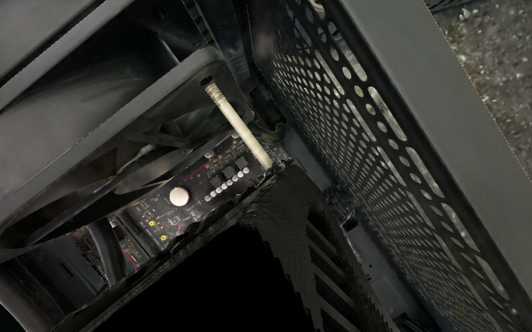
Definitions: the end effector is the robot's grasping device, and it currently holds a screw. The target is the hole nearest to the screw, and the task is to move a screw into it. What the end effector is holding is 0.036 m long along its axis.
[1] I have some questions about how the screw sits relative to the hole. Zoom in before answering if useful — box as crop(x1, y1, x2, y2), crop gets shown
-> crop(180, 50, 300, 170)
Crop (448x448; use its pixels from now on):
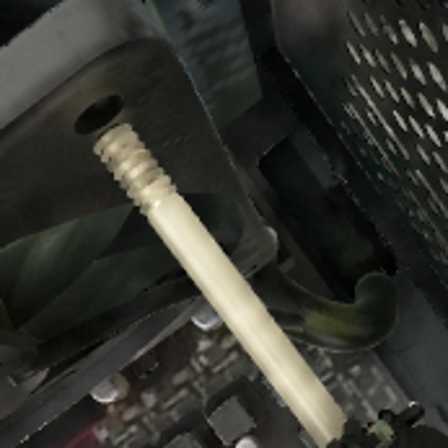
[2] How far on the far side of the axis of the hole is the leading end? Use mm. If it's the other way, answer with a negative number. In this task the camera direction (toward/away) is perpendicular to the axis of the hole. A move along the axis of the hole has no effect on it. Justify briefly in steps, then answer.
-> Leading end at (108, 133), hole at (99, 114)
Gap along the axis ≈ 0.4 mm
Pushed straight in, it lands at (105, 129)
Its miss has a component of 15.7 px farther from the camera
Scale that way ≈ 5.38 px/mm
Offset = 15.7 / 5.38 = 2.9 mm
=> 2.9
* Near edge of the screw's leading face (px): (103, 126)
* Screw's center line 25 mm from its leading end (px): (305, 395)
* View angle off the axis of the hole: 68 degrees
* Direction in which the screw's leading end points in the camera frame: [-0.60, -0.80, -0.10]
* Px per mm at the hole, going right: 13.8
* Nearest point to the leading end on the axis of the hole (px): (102, 119)
